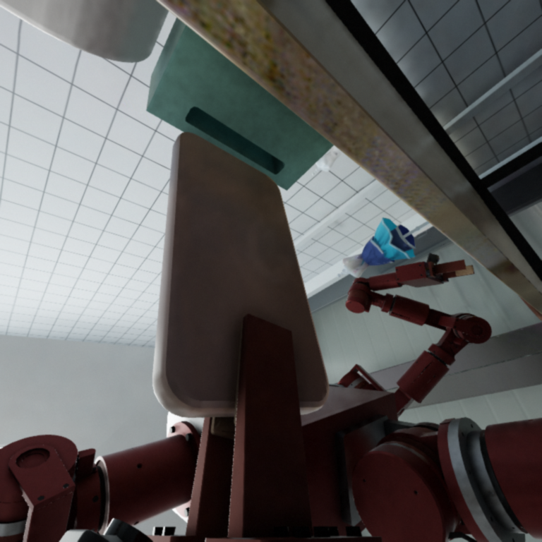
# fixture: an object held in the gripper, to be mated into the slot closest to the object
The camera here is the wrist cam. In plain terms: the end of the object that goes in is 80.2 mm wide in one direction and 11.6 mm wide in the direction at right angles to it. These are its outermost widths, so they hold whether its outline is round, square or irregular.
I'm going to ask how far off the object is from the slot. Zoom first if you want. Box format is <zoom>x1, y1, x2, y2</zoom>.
<zoom>100, 100, 410, 410</zoom>
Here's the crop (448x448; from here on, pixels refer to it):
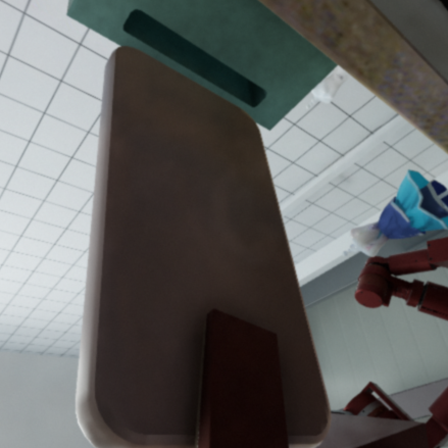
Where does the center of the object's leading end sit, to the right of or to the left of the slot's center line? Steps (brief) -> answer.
Leading end at [188, 88], slot at [202, 64]
Gap along the axis ≈ 14.2 mm
Pushed straight in, it lands at [186, 70]
Its miss has a component of 16.9 px left
Scale that way ≈ 1.99 px/mm
Offset = 16.9 / 1.99 = 8.5 mm
Final answer: Left
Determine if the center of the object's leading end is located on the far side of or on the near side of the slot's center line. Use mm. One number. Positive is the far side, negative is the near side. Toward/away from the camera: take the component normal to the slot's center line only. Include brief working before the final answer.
Leading end at [188, 88], slot at [202, 64]
Gap along the axis ≈ 14.2 mm
Pushed straight in, it lands at [186, 70]
Its miss has a component of 4.3 px to the far side
Scale that way ≈ 1.77 px/mm
Offset = 4.3 / 1.77 = 2.4 mm
Final answer: +2.4
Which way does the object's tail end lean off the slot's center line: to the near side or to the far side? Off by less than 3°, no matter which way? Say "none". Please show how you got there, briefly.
Leading end at [188, 88]
50 mm back along its center line: [196, 158]
If it were straight, that would be at [196, 164]
The difference has a component of 5.7 px to the near side
At about 1.66 px/mm, that's 5.7 / 1.66 = 3.4 mm
Its tail end leans asin(3.4 / 50) = 4° that way, so its leading end points to the far side
Final answer: Near side
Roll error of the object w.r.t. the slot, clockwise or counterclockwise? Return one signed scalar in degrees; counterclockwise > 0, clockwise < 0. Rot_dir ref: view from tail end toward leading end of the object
+1
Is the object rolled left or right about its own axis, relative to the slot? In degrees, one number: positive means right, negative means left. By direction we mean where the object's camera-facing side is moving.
-1
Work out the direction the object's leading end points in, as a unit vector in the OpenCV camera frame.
[-0.15, -0.81, 0.57]
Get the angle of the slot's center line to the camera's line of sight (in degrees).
35°
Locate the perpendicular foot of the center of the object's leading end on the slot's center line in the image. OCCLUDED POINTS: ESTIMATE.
[205, 82]
